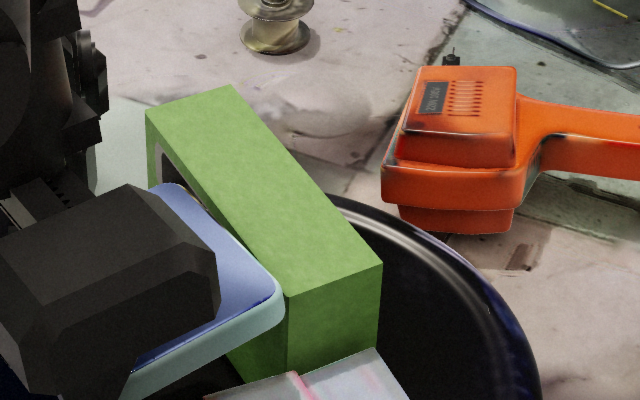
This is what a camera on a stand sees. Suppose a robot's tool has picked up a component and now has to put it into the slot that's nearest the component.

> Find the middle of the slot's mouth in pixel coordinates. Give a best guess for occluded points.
x=210, y=231
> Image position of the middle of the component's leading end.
x=232, y=243
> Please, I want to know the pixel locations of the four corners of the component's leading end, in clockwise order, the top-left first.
x=179, y=179, x=285, y=285, x=289, y=311, x=185, y=205
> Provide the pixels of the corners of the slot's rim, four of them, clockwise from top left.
x=161, y=148, x=263, y=283, x=262, y=321, x=162, y=185
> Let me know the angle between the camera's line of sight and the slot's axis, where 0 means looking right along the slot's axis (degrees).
71 deg
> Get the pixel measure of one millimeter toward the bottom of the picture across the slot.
2.6
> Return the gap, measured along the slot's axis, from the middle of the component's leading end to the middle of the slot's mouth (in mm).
5.1 mm
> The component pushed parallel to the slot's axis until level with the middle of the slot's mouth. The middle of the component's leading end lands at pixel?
x=244, y=239
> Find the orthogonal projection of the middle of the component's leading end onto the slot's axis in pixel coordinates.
x=198, y=235
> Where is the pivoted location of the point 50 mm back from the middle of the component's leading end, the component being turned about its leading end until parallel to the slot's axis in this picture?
x=106, y=286
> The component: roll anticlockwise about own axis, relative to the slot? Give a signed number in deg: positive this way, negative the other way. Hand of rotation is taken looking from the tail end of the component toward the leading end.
4
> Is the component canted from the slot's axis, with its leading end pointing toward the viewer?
yes
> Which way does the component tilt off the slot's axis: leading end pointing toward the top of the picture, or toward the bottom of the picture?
up
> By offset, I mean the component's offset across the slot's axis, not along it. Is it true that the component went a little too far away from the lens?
No
